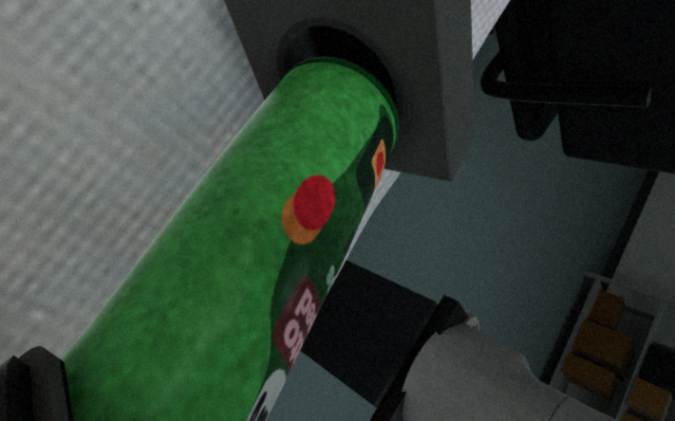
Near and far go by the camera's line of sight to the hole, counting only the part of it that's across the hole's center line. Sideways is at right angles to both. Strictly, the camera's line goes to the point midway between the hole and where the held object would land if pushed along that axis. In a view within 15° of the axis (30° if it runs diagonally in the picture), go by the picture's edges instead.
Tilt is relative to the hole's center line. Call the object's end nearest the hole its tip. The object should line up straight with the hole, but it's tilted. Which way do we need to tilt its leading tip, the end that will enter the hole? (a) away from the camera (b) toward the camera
b

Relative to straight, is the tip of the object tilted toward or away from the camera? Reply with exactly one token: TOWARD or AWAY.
AWAY

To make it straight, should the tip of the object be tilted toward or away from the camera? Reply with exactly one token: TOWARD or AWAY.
TOWARD

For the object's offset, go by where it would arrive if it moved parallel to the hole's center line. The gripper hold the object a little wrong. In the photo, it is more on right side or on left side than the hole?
Right side

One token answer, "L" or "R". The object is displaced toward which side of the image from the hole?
R

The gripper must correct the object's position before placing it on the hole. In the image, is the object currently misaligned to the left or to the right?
To the right

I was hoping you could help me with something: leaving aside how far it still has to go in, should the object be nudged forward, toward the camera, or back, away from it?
forward

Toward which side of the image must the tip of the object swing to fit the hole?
Right
